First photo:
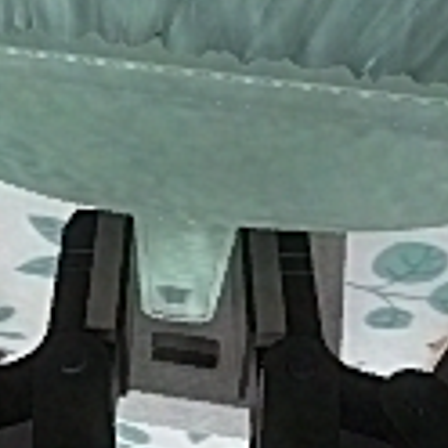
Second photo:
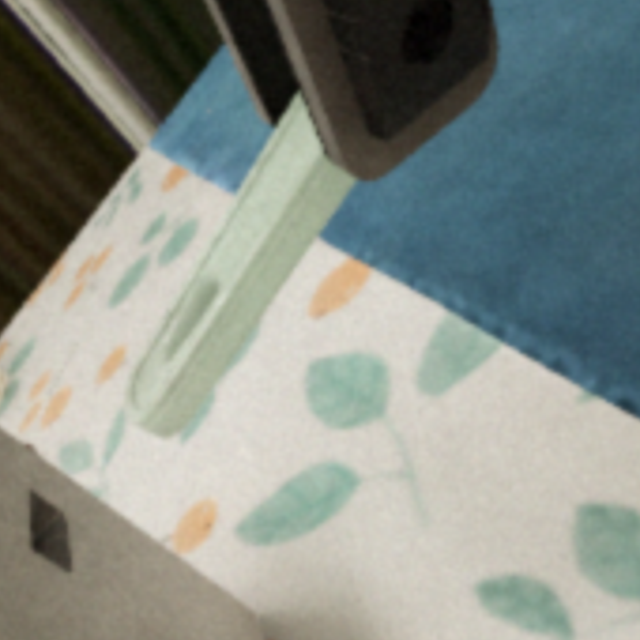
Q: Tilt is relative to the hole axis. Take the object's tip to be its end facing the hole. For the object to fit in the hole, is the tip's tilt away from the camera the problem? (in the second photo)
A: Yes

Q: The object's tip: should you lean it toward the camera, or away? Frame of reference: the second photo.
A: toward

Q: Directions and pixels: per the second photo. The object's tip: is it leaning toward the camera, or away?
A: away

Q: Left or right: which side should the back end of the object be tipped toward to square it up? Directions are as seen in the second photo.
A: Right

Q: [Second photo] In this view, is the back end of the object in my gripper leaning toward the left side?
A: Yes

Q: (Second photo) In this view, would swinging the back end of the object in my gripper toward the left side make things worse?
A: Yes

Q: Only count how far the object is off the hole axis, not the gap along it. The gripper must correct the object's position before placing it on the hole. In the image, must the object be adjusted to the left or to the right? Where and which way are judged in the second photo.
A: To the right

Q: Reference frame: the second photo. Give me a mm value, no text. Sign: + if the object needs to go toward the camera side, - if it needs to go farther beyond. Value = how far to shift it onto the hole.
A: 4

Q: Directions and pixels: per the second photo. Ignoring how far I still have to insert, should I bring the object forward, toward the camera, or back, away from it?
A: I should bring it forward.

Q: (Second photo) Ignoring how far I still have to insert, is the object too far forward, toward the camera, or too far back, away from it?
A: It's too far back.
